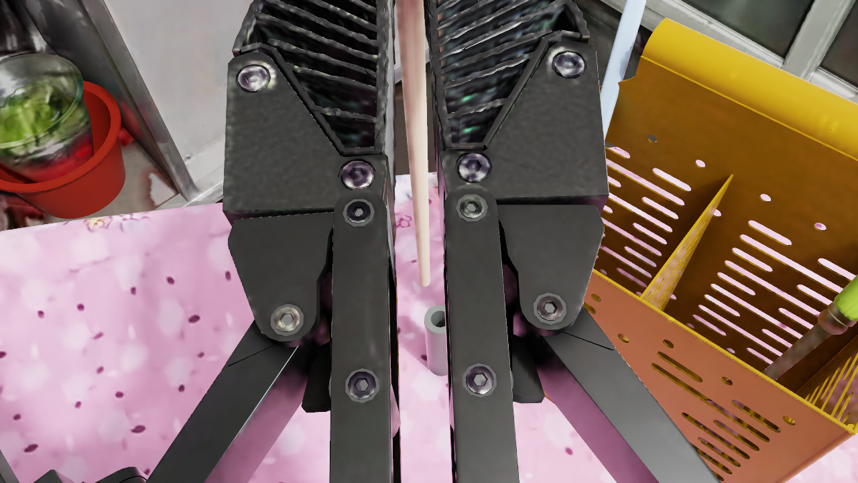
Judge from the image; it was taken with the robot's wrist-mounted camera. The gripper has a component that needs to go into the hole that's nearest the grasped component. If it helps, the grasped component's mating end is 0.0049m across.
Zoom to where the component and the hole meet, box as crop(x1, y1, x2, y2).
crop(370, 260, 500, 390)
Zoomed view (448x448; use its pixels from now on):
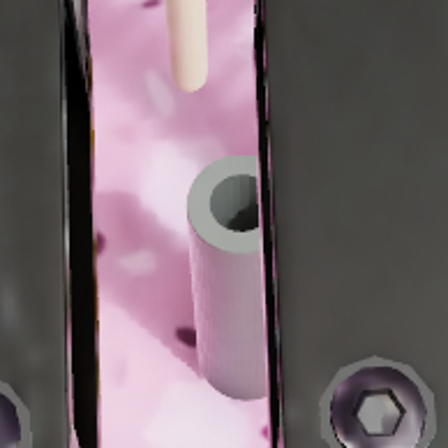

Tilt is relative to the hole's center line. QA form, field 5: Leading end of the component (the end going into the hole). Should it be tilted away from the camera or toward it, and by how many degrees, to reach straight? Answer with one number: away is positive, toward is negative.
-6°

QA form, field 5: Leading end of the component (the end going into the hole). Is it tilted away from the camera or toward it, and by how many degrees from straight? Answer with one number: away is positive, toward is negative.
6°

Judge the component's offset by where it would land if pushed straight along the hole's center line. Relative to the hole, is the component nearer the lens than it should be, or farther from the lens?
Farther

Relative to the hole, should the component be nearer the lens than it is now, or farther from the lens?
Nearer

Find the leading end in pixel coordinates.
x=189, y=78

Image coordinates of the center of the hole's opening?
x=241, y=202

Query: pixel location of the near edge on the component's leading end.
x=190, y=95

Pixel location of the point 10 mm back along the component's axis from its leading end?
x=187, y=45

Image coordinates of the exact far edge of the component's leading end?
x=188, y=62

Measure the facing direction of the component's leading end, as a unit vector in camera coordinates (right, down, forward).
[0.02, 0.45, 0.89]

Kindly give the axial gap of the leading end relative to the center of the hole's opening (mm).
31.0

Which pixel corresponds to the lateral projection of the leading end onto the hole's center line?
x=236, y=89

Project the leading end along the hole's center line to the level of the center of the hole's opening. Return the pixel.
x=197, y=192

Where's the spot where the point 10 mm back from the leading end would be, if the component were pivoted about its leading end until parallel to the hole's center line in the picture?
x=186, y=38

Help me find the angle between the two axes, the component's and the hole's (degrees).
6
